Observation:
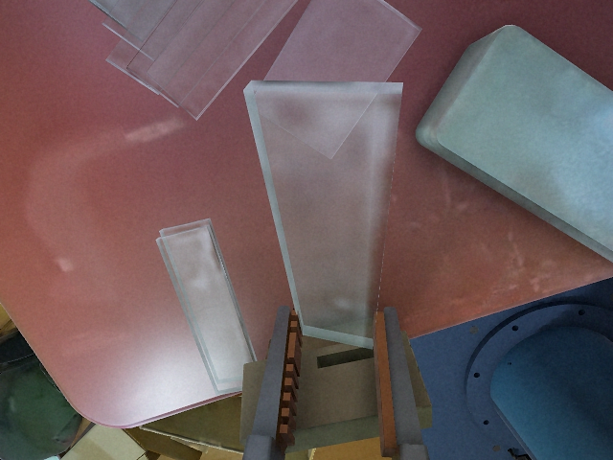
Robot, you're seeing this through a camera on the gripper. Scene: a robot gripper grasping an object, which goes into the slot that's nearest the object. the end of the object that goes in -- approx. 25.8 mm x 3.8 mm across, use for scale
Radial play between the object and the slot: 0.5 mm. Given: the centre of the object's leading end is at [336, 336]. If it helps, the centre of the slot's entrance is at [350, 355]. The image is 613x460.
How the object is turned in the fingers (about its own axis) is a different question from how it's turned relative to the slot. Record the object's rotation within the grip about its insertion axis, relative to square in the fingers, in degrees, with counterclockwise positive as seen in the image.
-11°

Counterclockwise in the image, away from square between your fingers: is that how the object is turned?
No

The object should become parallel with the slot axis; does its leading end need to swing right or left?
Right

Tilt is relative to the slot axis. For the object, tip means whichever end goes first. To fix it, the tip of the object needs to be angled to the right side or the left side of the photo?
It needs to be angled to the right side.

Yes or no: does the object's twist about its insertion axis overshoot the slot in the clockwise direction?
Yes

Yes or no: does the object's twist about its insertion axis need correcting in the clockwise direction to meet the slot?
No

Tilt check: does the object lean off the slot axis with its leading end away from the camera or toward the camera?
Away
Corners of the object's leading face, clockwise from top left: [303, 325], [374, 339], [372, 349], [300, 334]
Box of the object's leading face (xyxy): [300, 325, 374, 349]
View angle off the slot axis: 28 degrees
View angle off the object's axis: 25 degrees
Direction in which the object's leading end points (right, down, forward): [0.10, 0.68, 0.73]
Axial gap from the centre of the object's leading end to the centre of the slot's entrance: 15.2 mm
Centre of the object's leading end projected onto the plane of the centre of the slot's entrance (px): [344, 357]
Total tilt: 9 degrees
